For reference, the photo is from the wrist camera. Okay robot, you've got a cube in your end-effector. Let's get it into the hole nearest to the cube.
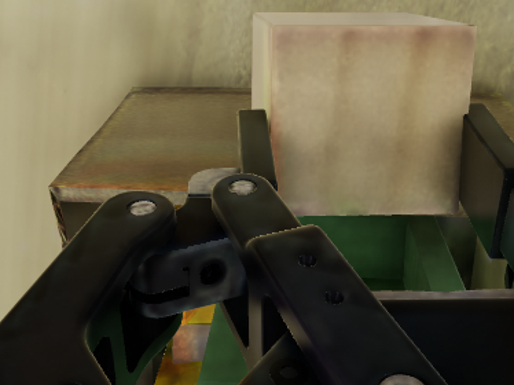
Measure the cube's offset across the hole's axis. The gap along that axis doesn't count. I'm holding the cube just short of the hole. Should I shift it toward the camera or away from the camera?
I should shift it away from the camera.
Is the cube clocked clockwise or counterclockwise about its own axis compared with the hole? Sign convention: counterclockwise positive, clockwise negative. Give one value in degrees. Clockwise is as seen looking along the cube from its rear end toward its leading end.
9
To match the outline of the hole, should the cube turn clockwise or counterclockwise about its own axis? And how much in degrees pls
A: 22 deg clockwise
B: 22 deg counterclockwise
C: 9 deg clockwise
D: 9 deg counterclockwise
C
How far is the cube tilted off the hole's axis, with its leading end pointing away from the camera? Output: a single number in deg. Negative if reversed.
-5
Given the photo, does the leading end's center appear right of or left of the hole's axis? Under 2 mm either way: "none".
none
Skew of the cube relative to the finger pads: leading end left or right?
Left
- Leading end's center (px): [342, 184]
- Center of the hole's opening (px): [339, 252]
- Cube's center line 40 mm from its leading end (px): [349, 41]
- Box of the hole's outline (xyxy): [255, 214, 434, 301]
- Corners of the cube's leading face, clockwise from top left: [250, 160], [398, 158], [459, 214], [268, 217]
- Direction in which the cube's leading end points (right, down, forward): [0.00, 0.97, 0.26]
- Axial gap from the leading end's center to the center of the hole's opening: 27.7 mm
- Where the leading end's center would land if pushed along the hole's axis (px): [338, 270]
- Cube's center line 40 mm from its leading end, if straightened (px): [348, 43]
